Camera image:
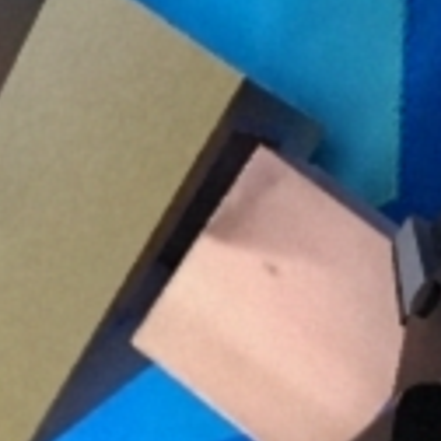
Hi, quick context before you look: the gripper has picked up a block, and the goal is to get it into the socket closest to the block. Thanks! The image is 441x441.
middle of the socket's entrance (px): (209, 223)
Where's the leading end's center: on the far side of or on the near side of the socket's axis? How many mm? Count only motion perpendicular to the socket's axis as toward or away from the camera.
Unclear from this view: somewhere between 14.0 mm to the near side and 3.0 mm to the far side. A closer look or another angle would help.
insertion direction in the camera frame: [-0.83, -0.56, -0.04]
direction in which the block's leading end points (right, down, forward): [-0.80, -0.60, 0.06]
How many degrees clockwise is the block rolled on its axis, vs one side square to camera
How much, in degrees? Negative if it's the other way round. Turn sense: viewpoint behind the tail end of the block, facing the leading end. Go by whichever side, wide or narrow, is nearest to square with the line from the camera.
-14
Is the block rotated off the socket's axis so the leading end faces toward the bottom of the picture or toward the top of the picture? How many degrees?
3° up
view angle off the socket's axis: 78°
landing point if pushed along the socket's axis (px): (200, 218)
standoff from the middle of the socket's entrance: 9.9 mm
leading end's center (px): (235, 241)
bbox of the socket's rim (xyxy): [114, 130, 282, 328]
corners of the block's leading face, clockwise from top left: (259, 143), (315, 164), (219, 306), (129, 343)
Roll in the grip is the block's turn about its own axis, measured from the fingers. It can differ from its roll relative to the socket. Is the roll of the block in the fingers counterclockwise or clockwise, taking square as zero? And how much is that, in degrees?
10° clockwise
